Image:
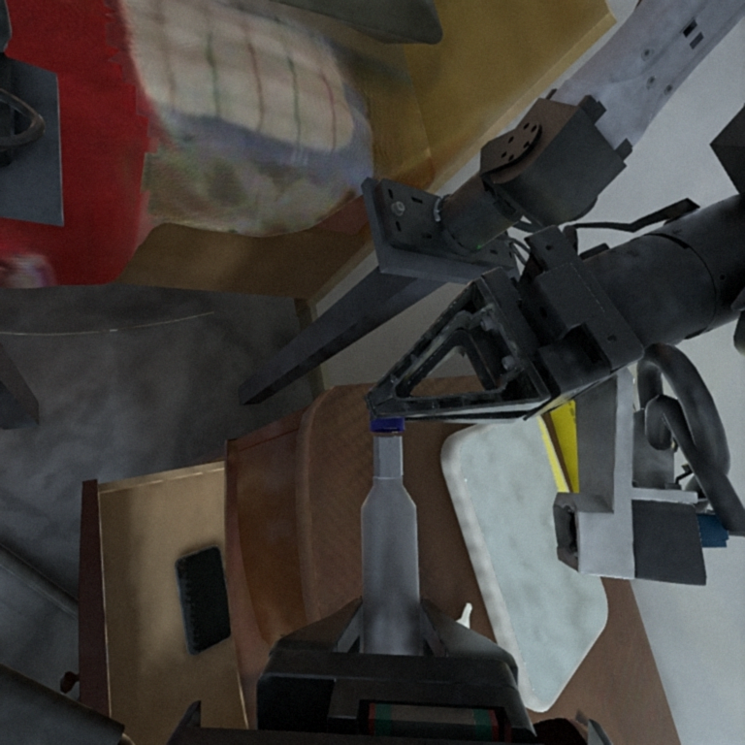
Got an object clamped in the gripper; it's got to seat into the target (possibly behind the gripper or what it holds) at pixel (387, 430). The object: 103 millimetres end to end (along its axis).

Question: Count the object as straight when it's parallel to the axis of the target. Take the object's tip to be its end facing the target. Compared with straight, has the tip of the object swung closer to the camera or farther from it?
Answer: closer

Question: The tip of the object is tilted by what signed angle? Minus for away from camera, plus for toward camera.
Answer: +9°
